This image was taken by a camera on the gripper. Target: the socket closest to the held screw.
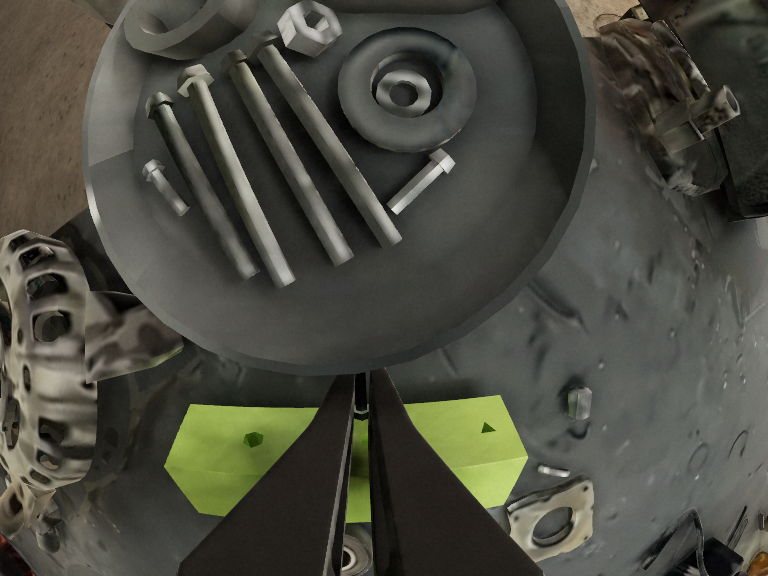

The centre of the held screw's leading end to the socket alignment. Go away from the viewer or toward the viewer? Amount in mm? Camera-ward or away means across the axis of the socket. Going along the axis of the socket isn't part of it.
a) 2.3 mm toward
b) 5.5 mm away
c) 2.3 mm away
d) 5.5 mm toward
a
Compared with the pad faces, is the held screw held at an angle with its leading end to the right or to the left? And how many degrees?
right, 4.6°
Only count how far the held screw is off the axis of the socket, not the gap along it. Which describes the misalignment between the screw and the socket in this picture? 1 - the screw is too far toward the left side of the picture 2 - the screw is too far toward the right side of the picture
1
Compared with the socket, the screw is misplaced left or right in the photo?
Left
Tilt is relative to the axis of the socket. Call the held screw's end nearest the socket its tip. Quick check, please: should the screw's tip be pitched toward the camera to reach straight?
No
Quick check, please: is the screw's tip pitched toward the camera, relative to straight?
Yes
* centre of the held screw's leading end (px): (361, 415)
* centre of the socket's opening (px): (371, 439)
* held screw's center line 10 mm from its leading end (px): (360, 389)
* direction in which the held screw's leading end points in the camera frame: [0.02, 0.97, 0.24]
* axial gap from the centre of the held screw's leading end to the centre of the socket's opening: 9.5 mm
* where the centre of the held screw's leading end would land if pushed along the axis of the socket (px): (363, 434)
